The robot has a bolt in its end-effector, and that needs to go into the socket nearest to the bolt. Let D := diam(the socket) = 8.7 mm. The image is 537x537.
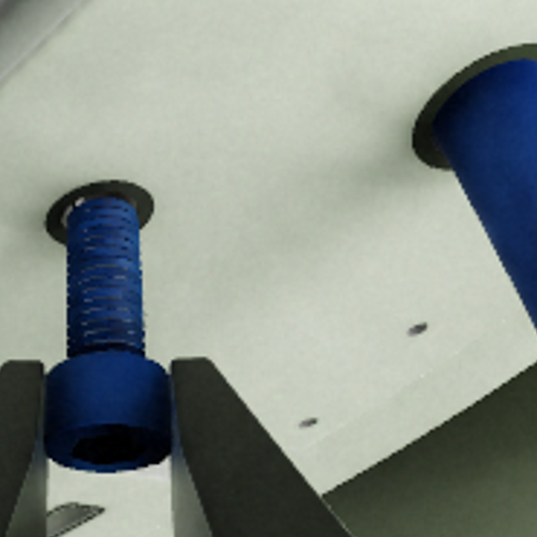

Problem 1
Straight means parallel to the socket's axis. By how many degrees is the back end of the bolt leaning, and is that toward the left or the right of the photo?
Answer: 10°, toward the left.

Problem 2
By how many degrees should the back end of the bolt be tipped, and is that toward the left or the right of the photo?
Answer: 10°, toward the right.

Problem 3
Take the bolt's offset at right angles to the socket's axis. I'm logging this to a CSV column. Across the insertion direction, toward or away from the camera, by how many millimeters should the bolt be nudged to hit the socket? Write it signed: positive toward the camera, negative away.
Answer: -1.8

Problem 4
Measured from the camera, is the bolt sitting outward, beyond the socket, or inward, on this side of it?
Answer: Inward

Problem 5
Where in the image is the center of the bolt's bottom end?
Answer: (103, 219)

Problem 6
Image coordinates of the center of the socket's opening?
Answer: (100, 215)

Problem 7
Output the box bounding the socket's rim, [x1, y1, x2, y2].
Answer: [62, 191, 137, 239]

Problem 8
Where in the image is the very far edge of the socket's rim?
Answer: (105, 237)

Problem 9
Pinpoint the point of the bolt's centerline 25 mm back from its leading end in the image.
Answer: (108, 420)

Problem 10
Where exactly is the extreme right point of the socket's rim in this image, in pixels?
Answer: (137, 206)

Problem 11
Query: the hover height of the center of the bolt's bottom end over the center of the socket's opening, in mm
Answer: 1.8 mm

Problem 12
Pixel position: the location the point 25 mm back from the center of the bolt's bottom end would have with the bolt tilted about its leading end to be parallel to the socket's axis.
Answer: (153, 414)

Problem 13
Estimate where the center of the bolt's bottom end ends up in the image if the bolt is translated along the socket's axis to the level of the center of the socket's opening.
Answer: (99, 206)

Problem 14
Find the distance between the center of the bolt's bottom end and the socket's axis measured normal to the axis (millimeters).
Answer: 1.8 mm
